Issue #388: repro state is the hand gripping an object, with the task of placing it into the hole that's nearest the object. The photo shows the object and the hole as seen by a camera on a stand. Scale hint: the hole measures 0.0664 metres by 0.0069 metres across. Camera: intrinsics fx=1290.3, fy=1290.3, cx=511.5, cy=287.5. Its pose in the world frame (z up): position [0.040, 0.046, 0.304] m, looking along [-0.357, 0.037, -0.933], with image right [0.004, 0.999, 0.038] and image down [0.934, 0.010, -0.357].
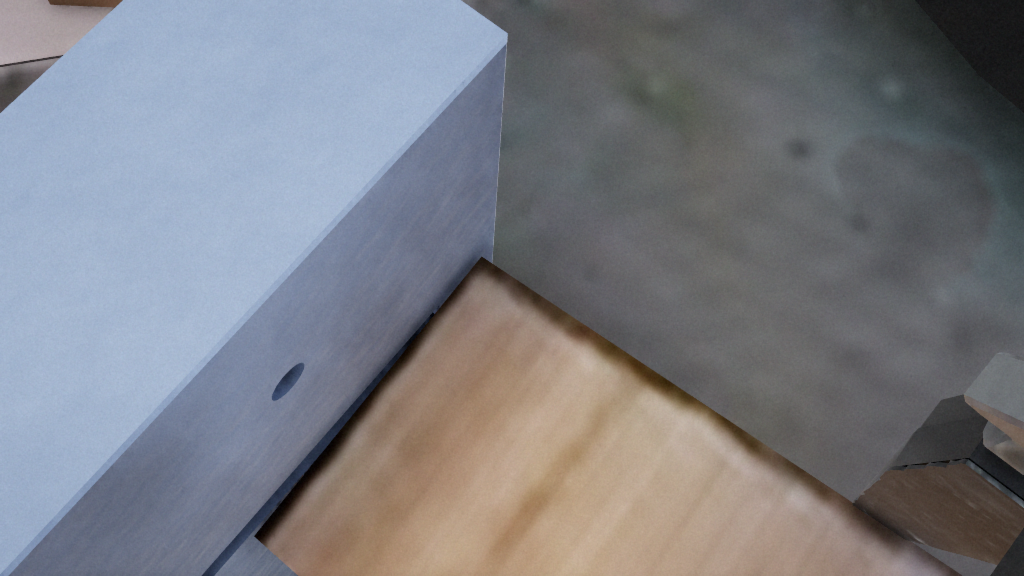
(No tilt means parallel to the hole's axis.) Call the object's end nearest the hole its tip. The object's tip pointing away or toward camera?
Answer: away
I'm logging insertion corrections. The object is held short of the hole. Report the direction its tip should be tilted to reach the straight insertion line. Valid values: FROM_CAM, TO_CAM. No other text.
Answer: TO_CAM
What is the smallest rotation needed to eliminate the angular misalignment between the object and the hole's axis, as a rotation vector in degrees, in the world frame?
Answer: [-11, 9, 2]
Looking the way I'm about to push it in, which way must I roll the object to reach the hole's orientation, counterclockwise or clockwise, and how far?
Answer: Clockwise, 9°.
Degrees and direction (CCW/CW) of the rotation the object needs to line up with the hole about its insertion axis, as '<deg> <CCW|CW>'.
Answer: 9 CW
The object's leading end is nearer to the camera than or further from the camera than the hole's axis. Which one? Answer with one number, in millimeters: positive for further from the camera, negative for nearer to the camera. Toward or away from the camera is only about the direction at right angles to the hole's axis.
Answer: 0
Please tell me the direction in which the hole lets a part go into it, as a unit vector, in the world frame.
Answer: [-0.62, -0.78, 0.00]
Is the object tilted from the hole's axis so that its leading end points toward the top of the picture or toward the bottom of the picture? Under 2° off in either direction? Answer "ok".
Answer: ok
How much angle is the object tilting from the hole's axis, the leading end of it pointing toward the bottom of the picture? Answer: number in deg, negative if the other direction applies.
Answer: 0
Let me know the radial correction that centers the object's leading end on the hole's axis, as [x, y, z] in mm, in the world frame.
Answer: [10.4, -8.3, -1.6]
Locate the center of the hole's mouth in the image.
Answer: (317, 450)
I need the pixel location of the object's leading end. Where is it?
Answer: (372, 395)
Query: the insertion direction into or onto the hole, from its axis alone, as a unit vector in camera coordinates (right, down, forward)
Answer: [-0.78, -0.59, 0.19]
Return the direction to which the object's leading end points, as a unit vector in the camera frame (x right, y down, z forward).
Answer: [-0.75, -0.51, 0.43]
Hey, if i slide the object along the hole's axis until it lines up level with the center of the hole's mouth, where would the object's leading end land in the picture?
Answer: (366, 391)
